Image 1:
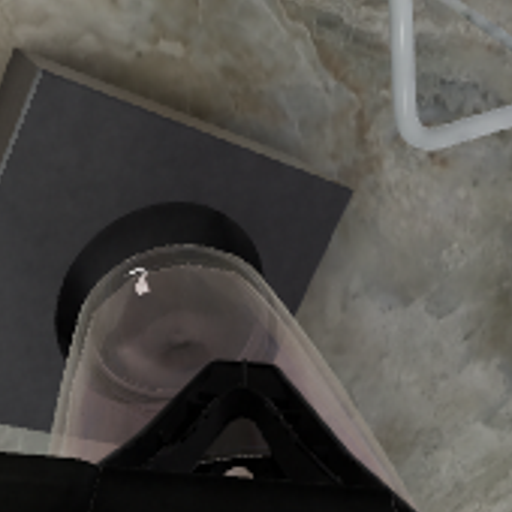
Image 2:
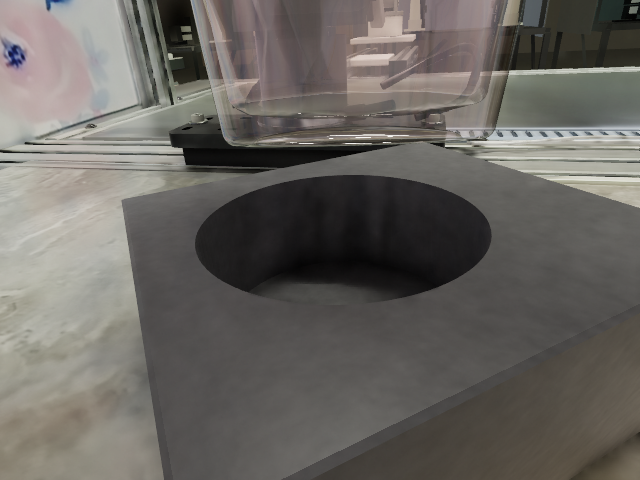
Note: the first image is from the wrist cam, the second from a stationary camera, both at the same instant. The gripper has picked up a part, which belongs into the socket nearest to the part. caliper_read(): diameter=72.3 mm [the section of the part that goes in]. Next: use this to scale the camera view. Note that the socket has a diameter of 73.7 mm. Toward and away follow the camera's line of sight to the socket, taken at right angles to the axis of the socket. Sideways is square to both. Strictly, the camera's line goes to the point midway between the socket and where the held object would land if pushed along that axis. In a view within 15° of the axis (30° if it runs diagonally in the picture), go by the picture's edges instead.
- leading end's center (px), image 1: [177, 327]
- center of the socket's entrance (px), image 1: [164, 306]
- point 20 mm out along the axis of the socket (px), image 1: [186, 335]
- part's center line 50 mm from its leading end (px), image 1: [202, 450]
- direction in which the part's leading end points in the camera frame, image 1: [-0.12, -0.44, 0.89]
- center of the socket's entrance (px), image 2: [339, 220]
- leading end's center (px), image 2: [355, 143]
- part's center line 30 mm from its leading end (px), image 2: [354, 7]
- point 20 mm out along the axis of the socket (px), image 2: [337, 144]
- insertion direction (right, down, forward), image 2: [0.06, 0.89, 0.46]
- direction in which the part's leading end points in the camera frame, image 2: [0.03, 0.98, 0.20]
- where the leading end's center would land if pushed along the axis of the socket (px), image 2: [356, 219]
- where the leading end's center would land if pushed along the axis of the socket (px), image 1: [155, 299]
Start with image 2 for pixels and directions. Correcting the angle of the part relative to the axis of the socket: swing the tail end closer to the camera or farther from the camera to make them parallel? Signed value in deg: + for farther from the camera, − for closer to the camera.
-15.6
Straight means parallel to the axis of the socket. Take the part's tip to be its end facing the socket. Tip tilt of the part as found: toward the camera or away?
As found, the tip is tilted 15.6° toward the camera.
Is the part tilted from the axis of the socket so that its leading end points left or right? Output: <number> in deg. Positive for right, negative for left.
-0.8
